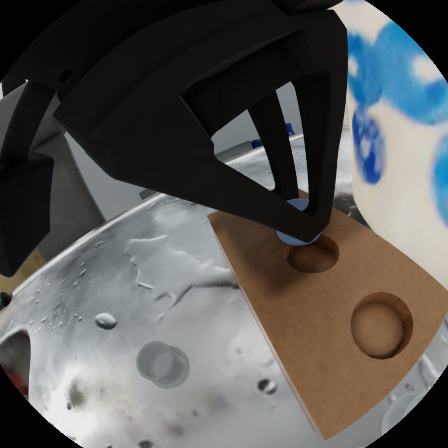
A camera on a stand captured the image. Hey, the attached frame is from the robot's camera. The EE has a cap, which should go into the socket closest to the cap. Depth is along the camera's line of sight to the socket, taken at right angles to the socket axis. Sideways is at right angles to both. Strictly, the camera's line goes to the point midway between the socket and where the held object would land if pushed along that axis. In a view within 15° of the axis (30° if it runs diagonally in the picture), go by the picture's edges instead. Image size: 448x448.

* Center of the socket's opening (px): (312, 251)
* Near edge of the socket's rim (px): (312, 273)
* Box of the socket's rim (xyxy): [284, 233, 339, 273]
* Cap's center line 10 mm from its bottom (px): (298, 213)
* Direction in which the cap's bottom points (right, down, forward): [0.28, 0.82, 0.51]
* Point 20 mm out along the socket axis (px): (313, 212)
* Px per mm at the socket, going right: 2.2
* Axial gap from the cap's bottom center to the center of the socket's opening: 0.001 m
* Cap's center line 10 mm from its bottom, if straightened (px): (298, 213)
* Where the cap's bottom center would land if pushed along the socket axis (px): (299, 232)
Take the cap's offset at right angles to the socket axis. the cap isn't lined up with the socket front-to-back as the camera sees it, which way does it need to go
forward, toward the camera
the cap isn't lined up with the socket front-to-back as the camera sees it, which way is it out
back, away from the camera
